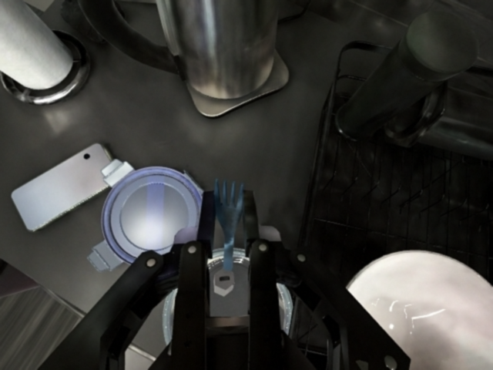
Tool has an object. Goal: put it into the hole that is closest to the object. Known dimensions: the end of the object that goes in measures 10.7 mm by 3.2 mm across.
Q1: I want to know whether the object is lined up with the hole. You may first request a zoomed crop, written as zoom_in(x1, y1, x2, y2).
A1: zoom_in(170, 210, 270, 310)
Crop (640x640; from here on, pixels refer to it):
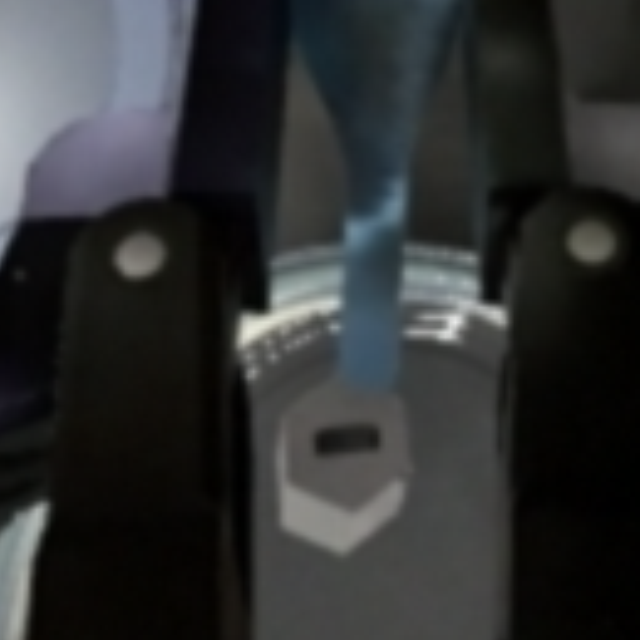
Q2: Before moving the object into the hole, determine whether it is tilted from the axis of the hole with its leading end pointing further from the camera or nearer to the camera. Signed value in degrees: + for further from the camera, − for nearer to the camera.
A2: 2
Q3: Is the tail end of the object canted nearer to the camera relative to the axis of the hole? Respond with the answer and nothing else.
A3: yes
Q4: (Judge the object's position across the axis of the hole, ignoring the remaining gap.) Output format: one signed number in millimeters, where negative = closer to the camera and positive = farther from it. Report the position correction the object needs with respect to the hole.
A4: -3.6
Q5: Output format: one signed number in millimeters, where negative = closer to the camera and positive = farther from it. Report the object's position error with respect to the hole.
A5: 3.6
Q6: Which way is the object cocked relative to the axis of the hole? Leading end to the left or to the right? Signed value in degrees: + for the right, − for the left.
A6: 4
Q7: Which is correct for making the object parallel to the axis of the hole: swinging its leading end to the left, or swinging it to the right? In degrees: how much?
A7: left, 4 degrees
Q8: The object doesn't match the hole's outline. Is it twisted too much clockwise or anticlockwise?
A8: clockwise
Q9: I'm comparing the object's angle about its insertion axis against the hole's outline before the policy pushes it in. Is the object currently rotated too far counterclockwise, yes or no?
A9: No.
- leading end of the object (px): [368, 383]
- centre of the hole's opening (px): [346, 439]
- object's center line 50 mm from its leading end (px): [370, 286]
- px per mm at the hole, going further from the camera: 5.3
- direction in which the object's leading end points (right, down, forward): [-0.07, 0.60, 0.79]
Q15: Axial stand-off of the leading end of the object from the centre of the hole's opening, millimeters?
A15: Hard to tell at this size: about 20 to 52 mm. A closer look would help.
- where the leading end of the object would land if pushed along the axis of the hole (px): [359, 422]
